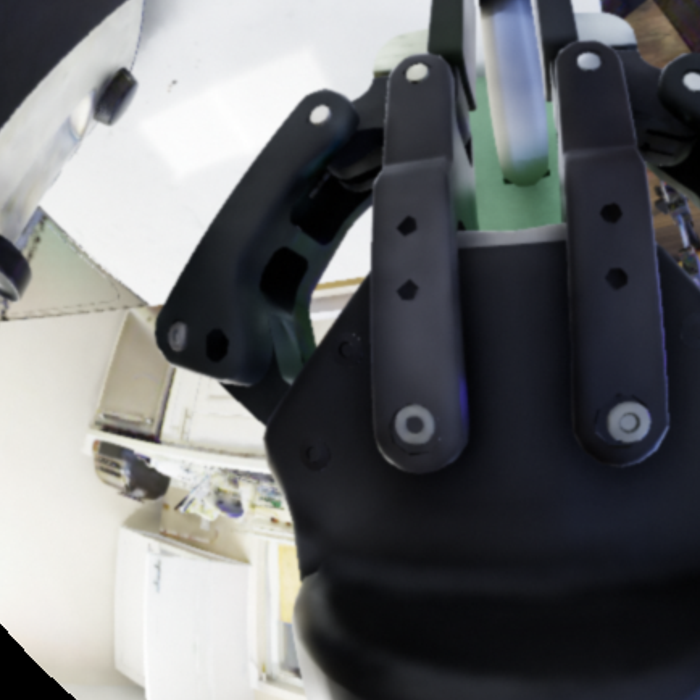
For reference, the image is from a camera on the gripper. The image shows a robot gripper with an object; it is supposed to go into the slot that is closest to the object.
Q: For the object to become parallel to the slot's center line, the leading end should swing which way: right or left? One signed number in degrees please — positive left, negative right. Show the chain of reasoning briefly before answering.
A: Leading end at (526, 184)
50 mm back along its center line: (512, 67)
If it were straight, that would be at (495, 69)
The difference has a component of 16.8 px right
At about 3.45 px/mm, that's 16.8 / 3.45 = 4.9 mm
Its tail end leans asin(4.9 / 50) = 6° that way, so its leading end points left
So: -6
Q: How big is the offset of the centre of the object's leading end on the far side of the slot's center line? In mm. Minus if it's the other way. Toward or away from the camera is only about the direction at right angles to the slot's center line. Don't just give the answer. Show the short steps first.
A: Leading end at (526, 184), slot at (526, 177)
Gap along the axis ≈ 2.3 mm
Pushed straight in, it lands at (527, 188)
Its miss has a component of 10.6 px towards the camera
Scale that way ≈ 1.94 px/mm
Offset = 10.6 / 1.94 = 5.5 mm
So: -5.5
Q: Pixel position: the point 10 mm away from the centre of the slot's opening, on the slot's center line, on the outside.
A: (521, 158)
